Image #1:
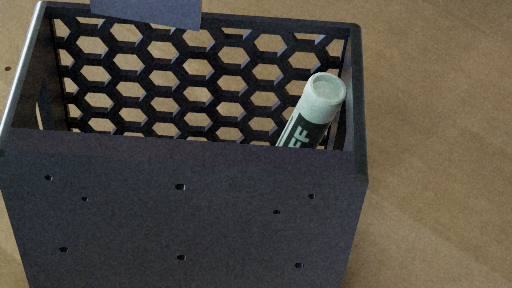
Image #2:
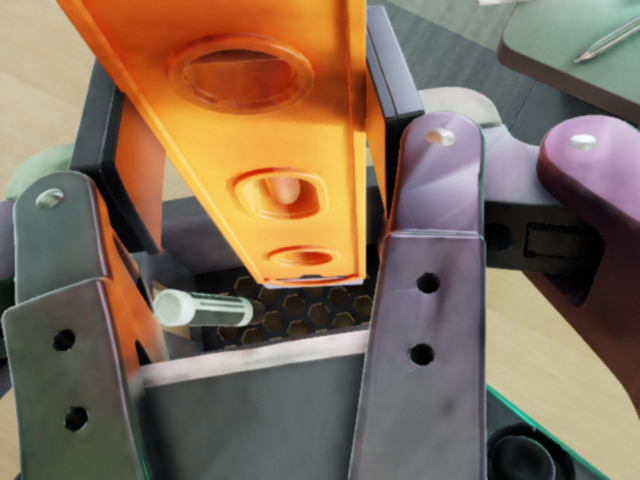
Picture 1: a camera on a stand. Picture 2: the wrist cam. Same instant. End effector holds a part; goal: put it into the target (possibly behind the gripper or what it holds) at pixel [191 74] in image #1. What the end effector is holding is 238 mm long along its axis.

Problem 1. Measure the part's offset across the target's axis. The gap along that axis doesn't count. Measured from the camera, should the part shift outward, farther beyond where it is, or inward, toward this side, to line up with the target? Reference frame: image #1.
Inward

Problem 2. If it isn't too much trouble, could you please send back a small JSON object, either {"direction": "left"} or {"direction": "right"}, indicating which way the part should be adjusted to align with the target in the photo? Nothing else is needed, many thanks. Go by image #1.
{"direction": "right"}

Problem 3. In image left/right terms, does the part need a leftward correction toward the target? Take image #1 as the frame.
No

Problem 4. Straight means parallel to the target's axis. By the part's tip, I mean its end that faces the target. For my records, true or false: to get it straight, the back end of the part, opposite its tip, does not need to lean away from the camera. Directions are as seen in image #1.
False

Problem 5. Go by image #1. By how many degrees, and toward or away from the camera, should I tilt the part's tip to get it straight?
2 degrees, toward the camera.
